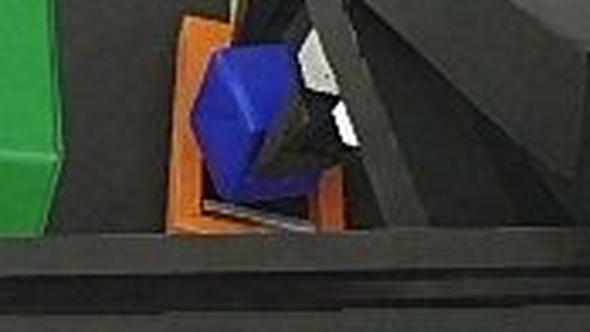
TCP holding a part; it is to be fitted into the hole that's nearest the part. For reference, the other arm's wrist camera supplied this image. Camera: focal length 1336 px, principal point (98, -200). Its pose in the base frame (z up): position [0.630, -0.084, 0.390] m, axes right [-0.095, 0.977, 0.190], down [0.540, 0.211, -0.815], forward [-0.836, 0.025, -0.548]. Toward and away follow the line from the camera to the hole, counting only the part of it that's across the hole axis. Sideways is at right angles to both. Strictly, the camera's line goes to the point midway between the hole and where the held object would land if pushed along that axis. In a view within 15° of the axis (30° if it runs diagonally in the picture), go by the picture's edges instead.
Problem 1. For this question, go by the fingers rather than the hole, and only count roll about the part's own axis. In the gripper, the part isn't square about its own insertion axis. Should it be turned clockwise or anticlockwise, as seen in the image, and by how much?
clockwise, 11°
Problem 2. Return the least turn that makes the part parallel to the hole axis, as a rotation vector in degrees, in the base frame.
[1, 0, 0]
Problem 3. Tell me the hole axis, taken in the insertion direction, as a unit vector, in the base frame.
[0.00, 0.00, -1.00]
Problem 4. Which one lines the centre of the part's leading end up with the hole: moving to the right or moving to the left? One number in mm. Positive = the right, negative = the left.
5.3
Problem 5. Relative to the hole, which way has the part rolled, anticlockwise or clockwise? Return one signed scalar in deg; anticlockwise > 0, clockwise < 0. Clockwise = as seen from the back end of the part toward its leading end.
22
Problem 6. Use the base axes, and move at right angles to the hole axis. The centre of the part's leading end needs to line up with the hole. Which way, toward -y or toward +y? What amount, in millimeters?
+y, 5.7 mm
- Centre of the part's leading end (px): (249, 158)
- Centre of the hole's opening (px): (260, 168)
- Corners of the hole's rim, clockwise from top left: (204, 102), (315, 126), (321, 240), (200, 215)
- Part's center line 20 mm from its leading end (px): (264, 121)
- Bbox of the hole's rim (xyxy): [200, 102, 321, 240]
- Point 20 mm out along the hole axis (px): (274, 132)
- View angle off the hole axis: 44 degrees
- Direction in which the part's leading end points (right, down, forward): [-0.21, 0.81, 0.55]
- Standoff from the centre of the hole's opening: 5.2 mm
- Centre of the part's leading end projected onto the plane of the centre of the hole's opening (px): (245, 167)
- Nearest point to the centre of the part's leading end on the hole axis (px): (264, 159)
